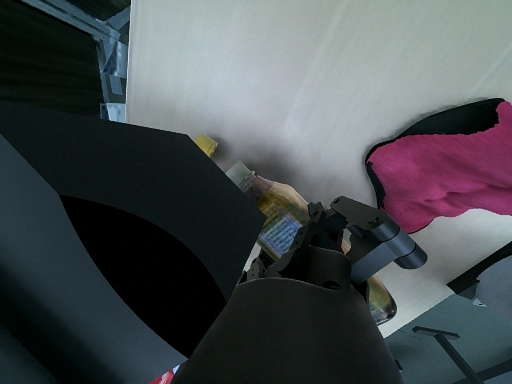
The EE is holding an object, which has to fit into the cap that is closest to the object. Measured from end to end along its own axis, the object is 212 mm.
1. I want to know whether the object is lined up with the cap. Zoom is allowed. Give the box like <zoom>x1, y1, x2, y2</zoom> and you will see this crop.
<zoom>160, 120, 300, 260</zoom>
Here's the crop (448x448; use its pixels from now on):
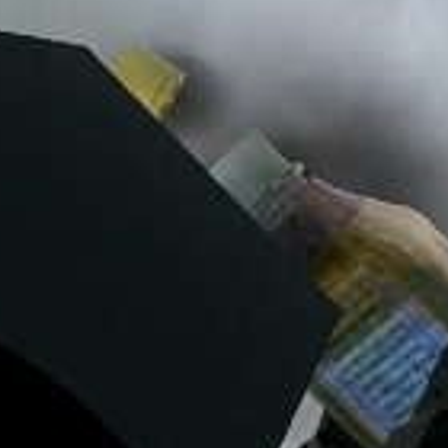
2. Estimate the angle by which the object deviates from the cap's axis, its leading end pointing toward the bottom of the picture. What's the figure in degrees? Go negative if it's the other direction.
-14.1
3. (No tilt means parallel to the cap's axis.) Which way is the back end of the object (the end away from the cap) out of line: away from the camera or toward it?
Toward it
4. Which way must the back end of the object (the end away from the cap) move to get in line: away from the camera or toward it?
Away from the camera
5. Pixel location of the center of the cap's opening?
(162, 112)
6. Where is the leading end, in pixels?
(230, 157)
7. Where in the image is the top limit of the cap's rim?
(181, 79)
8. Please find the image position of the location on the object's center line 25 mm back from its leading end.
(281, 209)
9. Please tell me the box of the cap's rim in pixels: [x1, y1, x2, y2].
[144, 80, 181, 144]
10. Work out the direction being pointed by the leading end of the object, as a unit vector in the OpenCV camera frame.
[-0.70, -0.71, -0.01]
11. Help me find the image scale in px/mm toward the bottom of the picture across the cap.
2.9
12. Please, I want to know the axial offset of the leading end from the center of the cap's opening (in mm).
26.8
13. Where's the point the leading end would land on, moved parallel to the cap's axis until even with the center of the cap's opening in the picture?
(158, 114)
